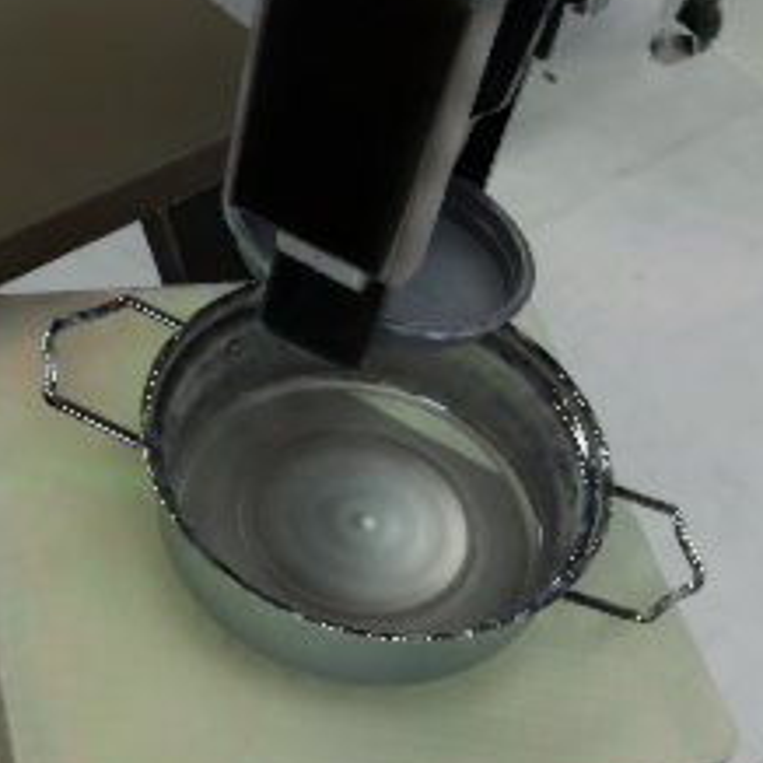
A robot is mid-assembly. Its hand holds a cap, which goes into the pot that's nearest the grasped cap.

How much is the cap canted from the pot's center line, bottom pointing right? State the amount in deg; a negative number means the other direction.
-2
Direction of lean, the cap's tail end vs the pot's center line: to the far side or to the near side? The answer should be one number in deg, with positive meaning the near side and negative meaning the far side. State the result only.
-8
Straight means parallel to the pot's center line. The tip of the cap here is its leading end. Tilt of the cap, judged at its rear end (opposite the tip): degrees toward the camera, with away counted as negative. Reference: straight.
-8°
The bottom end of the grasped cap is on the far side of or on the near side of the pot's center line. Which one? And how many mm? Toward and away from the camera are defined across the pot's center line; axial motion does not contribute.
far side, 30 mm
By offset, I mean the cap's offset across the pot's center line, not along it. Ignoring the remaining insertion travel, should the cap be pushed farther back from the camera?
No.
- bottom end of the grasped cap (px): [374, 260]
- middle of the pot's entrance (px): [388, 438]
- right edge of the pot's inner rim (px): [606, 504]
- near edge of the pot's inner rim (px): [337, 622]
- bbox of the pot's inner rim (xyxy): [150, 274, 605, 631]
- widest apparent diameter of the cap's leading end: 283 px
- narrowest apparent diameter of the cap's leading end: 155 px
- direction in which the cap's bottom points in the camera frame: [-0.37, 0.69, 0.63]
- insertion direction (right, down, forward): [-0.32, 0.60, 0.73]
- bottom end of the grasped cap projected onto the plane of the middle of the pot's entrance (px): [356, 322]
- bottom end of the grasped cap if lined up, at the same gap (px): [408, 378]
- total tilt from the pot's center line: 8°
